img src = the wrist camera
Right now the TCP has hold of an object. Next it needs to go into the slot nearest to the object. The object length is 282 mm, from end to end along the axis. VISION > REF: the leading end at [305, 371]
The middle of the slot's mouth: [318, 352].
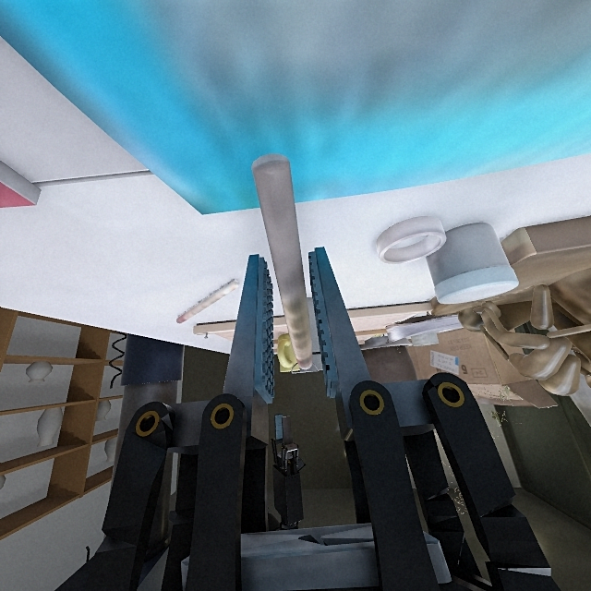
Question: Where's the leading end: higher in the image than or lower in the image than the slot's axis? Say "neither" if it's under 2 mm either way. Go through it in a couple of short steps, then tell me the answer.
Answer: Leading end at [305, 371], slot at [318, 352]
Gap along the axis ≈ 1.4 mm
Pushed straight in, it lands at [305, 371]
Its miss has a component of 19.0 px toward the bottom of the picture
Scale that way ≈ 0.76 px/mm
Offset = 19.0 / 0.76 = 25.0 mm
Final answer: Lower

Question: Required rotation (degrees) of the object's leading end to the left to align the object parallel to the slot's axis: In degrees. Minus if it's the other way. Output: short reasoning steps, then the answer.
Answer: Leading end at [305, 371]
50 mm back along its center line: [303, 362]
If it were straight, that would be at [305, 372]
The difference has a component of 2.4 px to the left
At about 0.87 px/mm, that's 2.4 / 0.87 = 2.8 mm
Its rear end leans asin(2.8 / 50) = 3° that way, so its leading end points to the right
Final answer: 3

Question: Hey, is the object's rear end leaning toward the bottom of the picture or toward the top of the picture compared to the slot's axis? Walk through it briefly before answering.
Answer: Leading end at [305, 371]
50 mm back along its center line: [303, 362]
If it were straight, that would be at [305, 372]
The difference has a component of 9.2 px toward the top of the picture
At about 0.91 px/mm, that's 9.2 / 0.91 = 10.1 mm
Its rear end leans asin(10.1 / 50) = 12° that way, so its leading end points toward the bottom of the picture
Final answer: Up

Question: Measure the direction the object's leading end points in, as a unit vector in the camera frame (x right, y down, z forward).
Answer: [0.08, 0.50, 0.86]
